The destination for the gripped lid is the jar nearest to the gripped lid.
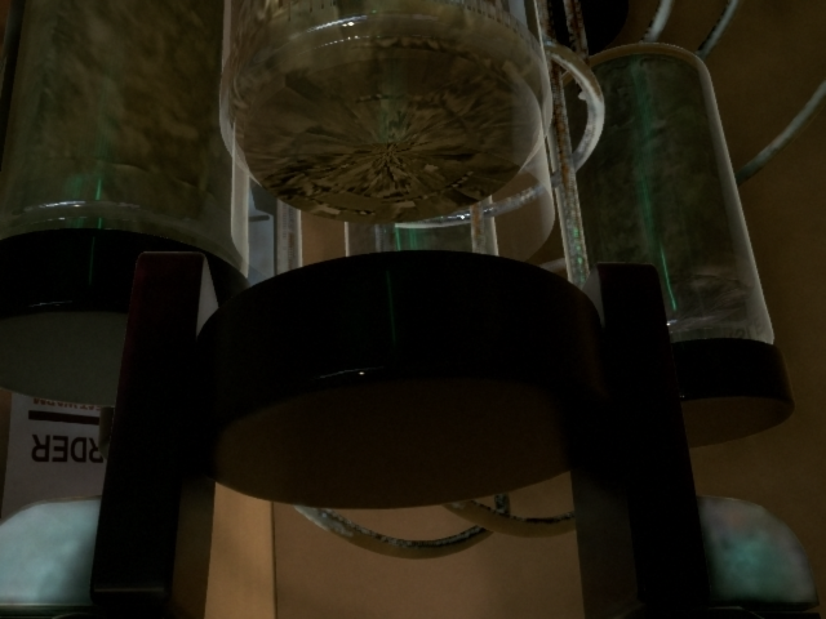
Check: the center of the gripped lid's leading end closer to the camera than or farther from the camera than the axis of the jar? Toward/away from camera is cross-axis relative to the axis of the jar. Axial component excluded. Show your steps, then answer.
Leading end at x=399, y=351, jar at x=389, y=153
Gap along the axis ≈ 28.2 mm
Pushed straight on, it lands at x=386, y=144
Its miss has a component of 9.2 px closer to the camera
Scale that way ≈ 4.47 px/mm
Offset = 9.2 / 4.47 = 2.1 mm
Answer: Closer

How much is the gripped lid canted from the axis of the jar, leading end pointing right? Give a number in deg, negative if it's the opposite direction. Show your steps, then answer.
Leading end at x=399, y=351
10 mm back along its center line: x=405, y=435
If it were straight, that would be at x=404, y=437
The difference has a component of 0.9 px right
At about 9.19 px/mm, that's 0.9 / 9.19 = 0.1 mm
Its back end leans asin(0.1 / 10) = 1° that way, so its leading end points left
Answer: -1

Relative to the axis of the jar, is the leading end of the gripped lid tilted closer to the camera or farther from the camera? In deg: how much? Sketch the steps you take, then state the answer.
Leading end at x=399, y=351
10 mm back along its center line: x=405, y=435
If it were straight, that would be at x=404, y=437
The difference has a component of 1.6 px closer to the camera
At about 2.48 px/mm, that's 1.6 / 2.48 = 0.6 mm
Its back end leans asin(0.6 / 10) = 3° that way, so its leading end points farther from the camera
Answer: Farther, 3°

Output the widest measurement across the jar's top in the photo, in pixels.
289 px

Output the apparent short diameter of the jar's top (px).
164 px

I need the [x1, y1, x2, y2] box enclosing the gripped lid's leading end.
[195, 247, 598, 421]

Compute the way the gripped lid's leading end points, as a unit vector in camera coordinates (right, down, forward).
[-0.07, -0.89, 0.46]

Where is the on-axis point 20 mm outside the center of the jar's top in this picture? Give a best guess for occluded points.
x=397, y=293

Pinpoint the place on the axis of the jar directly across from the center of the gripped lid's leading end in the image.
x=401, y=358
